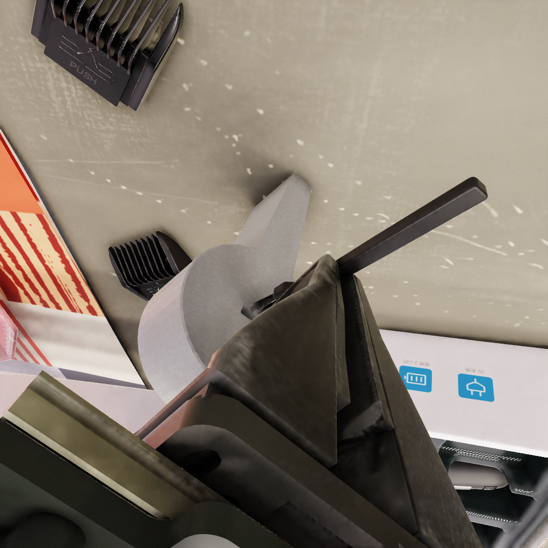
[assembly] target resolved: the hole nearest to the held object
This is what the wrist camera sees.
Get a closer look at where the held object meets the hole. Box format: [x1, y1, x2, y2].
[210, 270, 310, 370]
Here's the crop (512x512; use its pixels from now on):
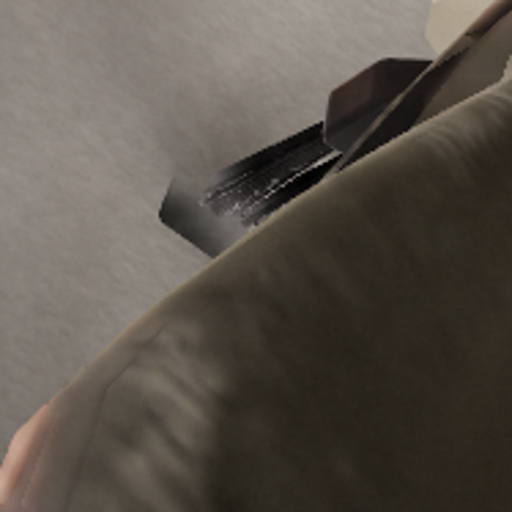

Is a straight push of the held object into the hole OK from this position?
Not yet. Turn the held object 10° clockwise, as seen from its back end. Then push it straight in.

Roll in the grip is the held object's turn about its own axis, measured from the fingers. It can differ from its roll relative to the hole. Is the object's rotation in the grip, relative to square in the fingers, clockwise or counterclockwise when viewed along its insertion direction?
Counterclockwise

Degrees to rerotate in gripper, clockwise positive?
+17°
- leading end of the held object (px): x=269, y=232
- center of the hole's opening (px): x=240, y=246
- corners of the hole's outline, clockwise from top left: x=175, y=168, x=320, y=272, x=305, y=324, x=156, y=219
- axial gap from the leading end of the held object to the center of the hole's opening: 3 mm
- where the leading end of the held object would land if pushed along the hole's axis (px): x=243, y=247
